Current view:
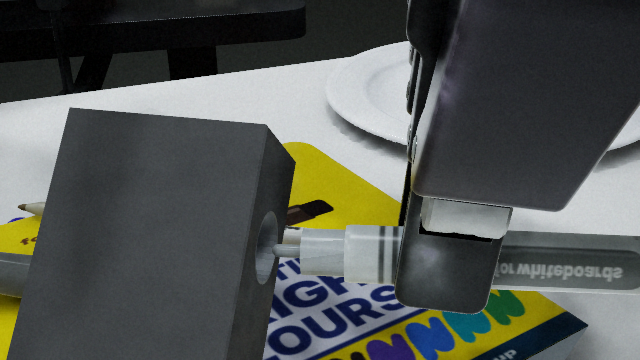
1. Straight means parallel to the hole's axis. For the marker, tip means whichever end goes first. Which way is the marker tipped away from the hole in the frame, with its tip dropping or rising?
dropping
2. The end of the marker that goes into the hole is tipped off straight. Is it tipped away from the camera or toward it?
toward
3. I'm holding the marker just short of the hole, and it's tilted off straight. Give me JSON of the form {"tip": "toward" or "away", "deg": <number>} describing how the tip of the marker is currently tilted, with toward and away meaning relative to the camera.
{"tip": "toward", "deg": 6}
